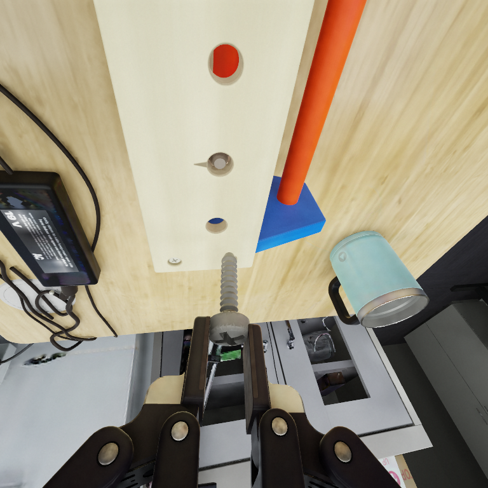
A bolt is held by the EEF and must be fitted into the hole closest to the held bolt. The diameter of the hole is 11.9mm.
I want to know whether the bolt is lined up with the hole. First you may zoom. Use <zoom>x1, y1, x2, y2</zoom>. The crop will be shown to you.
<zoom>170, 200, 280, 310</zoom>
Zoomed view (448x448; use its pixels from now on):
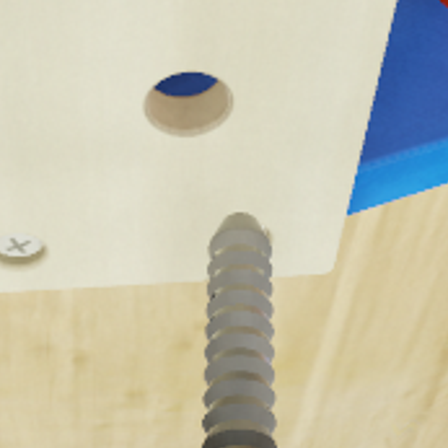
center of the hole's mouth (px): [188, 105]
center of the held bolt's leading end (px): [240, 225]
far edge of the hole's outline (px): [193, 134]
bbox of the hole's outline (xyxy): [146, 74, 230, 134]
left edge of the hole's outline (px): [147, 111]
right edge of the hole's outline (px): [230, 99]
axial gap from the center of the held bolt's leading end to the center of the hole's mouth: 16 mm
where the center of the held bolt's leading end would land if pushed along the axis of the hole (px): [227, 148]
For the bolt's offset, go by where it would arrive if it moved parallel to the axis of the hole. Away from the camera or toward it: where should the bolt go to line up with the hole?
Toward it
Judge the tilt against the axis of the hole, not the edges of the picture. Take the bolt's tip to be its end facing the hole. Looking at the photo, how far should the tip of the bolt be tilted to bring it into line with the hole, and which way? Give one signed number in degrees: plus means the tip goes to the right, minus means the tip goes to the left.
-7°
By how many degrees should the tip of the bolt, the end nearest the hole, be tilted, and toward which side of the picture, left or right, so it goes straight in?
7° to the left
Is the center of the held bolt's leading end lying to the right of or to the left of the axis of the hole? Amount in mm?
right, 5 mm
